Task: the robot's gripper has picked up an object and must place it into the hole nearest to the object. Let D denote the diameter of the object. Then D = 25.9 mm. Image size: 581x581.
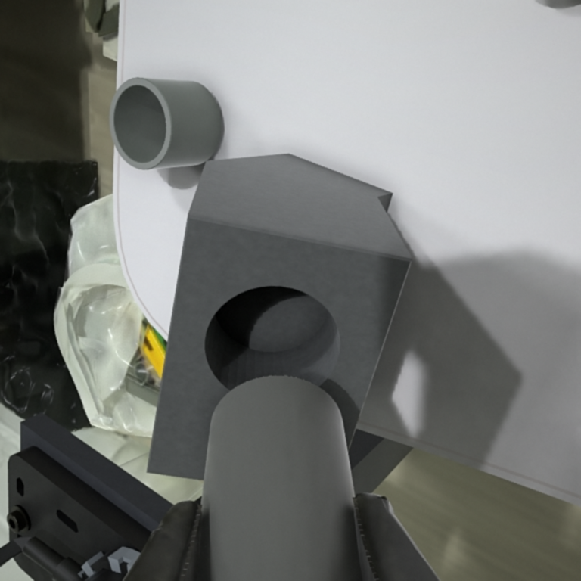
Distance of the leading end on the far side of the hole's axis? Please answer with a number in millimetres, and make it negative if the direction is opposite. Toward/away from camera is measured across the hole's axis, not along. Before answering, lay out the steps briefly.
Leading end at [276, 427], hole at [272, 347]
Gap along the axis ≈ 11.0 mm
Pushed straight in, it lands at [275, 395]
Its miss has a component of 48.1 px farther from the camera
Scale that way ≈ 4.04 px/mm
Offset = 48.1 / 4.04 = 11.9 mm
So: +11.9
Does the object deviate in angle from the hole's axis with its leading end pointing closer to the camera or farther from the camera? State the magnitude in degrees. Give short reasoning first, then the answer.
If it were straight, the object would be seen about 38° from end-on
It's seen about 41° from end-on
Its rear end leans 41 - 38 = 3° farther from the camera, so its leading end points closer to the camera
So: 3° closer
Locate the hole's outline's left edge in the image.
[204, 349]
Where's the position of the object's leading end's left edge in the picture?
[210, 430]
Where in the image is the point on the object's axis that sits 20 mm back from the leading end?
[278, 507]
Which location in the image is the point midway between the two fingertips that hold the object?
[278, 526]
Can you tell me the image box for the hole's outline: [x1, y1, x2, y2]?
[204, 286, 339, 402]
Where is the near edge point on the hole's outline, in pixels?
[270, 285]
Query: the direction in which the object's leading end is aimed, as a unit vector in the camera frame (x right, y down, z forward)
[-0.03, -0.47, 0.88]
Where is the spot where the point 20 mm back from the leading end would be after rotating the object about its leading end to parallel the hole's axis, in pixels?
[279, 503]
